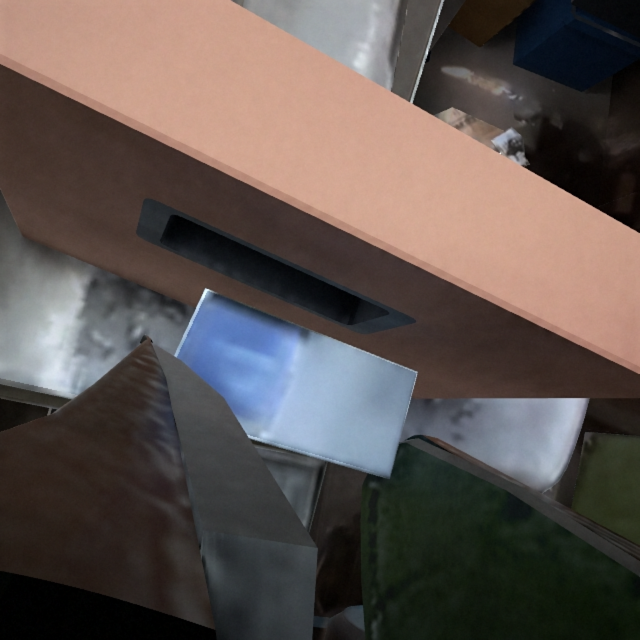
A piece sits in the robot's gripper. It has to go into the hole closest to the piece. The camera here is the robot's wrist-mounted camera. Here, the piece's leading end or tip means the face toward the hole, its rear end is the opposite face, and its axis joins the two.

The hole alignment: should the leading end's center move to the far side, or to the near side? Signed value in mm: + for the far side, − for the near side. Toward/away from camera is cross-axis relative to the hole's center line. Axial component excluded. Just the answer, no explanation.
+1.9
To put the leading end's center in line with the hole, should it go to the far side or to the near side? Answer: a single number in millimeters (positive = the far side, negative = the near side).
+1.9
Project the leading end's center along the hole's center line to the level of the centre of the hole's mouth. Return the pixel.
x=320, y=291
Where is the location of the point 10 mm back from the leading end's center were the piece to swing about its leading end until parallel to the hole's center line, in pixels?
x=278, y=408
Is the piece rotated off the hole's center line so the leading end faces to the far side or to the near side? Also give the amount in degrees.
1° to the near side
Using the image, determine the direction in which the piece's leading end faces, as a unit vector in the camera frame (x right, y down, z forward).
[0.32, -0.92, 0.22]
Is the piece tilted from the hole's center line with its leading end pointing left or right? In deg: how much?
0°
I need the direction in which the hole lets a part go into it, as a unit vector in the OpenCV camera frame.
[0.33, -0.92, 0.24]
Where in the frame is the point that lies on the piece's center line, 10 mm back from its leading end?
x=279, y=408
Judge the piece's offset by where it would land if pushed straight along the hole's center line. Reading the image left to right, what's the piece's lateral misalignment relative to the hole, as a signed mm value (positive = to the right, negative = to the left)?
+6.9 mm
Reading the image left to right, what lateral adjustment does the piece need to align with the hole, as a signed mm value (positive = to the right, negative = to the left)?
-6.9 mm
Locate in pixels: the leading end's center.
x=304, y=336
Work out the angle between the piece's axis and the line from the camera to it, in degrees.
79
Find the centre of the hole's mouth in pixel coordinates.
x=271, y=276
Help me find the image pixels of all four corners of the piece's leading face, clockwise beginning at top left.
x=205, y=285, x=421, y=371, x=383, y=376, x=198, y=305
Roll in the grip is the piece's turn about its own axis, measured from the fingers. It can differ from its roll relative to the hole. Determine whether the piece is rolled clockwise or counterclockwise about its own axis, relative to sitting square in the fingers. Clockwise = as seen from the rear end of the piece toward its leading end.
Counterclockwise
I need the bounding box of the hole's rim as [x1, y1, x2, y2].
[158, 212, 393, 326]
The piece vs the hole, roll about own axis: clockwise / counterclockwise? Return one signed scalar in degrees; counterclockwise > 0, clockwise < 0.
+5
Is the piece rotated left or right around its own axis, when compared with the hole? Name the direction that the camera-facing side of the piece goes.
Left
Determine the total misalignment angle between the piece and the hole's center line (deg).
1
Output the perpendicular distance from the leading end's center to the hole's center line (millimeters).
7.2
